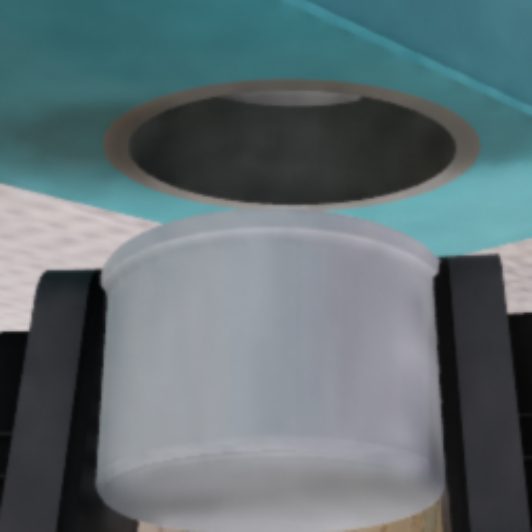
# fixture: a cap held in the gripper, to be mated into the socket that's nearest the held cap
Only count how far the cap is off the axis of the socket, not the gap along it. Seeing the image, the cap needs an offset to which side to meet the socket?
The right
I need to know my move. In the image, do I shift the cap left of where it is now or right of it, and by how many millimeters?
Right of it, 1.8 mm
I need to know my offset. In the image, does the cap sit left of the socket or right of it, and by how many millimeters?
Left of it, 1.8 mm
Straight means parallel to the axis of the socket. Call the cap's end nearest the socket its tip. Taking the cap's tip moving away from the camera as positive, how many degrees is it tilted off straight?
10°
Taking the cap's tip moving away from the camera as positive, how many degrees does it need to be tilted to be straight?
-10°
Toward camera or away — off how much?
4.6 mm toward the camera.
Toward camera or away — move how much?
4.6 mm away from the camera.
